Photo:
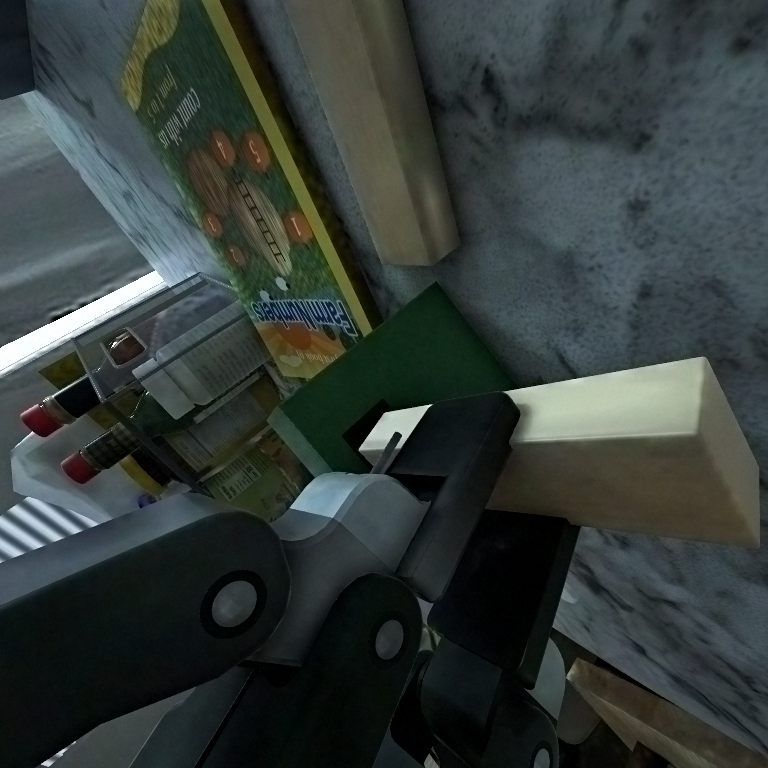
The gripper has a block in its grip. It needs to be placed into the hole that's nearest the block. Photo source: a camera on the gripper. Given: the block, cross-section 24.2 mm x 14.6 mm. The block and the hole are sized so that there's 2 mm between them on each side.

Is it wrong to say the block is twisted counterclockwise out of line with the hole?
No
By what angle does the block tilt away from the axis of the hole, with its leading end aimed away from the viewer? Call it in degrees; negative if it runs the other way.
-15
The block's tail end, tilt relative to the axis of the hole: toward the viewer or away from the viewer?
Away
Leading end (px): (397, 458)
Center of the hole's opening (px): (390, 450)
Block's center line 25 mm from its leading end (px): (461, 457)
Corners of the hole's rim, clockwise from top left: (341, 435), (383, 398), (436, 463), (398, 504)
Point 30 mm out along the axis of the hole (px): (436, 446)
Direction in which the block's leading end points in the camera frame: [-0.59, 0.16, 0.79]
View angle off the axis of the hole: 22°
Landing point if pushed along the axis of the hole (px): (386, 458)
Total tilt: 15°
